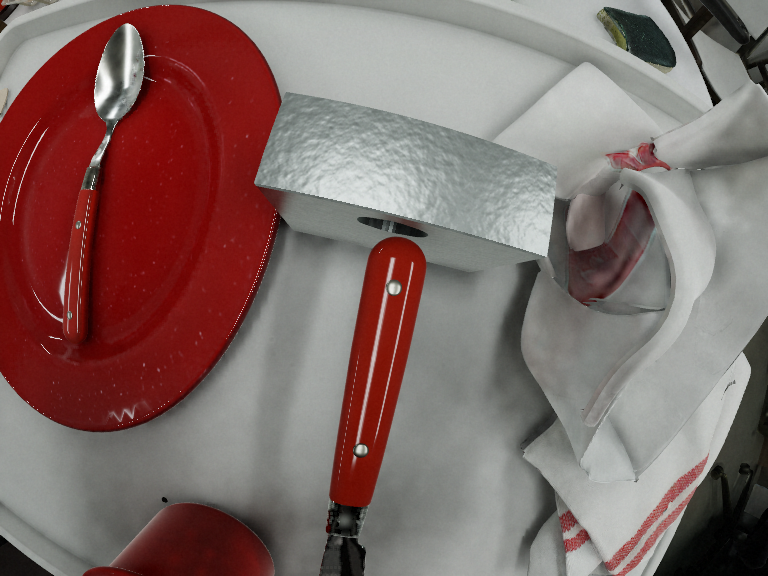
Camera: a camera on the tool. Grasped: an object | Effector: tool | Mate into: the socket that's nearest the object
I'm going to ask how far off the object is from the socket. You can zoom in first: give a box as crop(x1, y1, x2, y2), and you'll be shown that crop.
crop(270, 170, 530, 430)
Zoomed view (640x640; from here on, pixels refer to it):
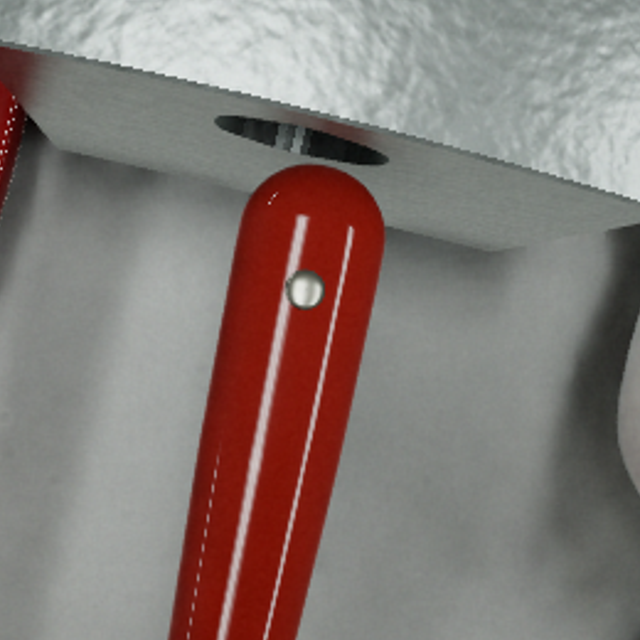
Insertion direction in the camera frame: [0.22, -0.97, 0.04]
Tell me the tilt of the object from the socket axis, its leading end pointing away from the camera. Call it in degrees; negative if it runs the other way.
4
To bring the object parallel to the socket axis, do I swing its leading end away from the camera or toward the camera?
Toward
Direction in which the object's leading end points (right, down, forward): [0.20, -0.97, 0.11]
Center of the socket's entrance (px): [301, 141]
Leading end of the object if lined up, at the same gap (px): [297, 159]
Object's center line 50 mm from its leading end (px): [248, 552]
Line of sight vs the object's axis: 75°
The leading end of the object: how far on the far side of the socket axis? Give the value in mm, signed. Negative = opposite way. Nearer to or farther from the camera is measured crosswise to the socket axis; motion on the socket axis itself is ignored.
0.0
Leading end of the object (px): [326, 166]
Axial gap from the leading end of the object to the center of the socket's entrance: 2.5 mm
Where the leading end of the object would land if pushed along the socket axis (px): [330, 148]
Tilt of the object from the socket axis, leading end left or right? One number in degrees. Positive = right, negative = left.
-1
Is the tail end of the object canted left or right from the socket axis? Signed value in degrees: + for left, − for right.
-1
